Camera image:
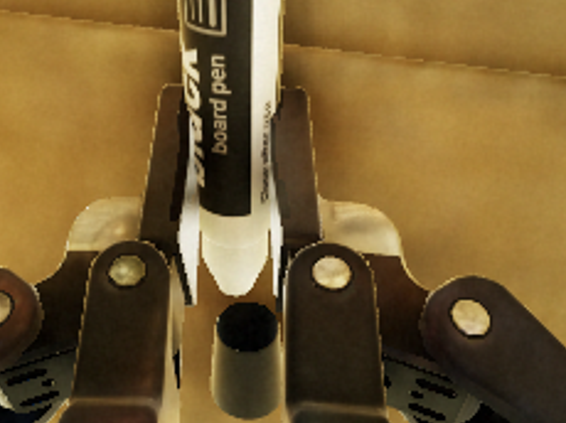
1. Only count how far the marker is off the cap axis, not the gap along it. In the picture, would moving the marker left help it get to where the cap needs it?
No
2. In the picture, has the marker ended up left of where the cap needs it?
Yes
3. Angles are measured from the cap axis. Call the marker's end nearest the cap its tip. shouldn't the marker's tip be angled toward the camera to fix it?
yes
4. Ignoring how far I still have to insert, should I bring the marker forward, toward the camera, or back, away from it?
I should bring it forward.
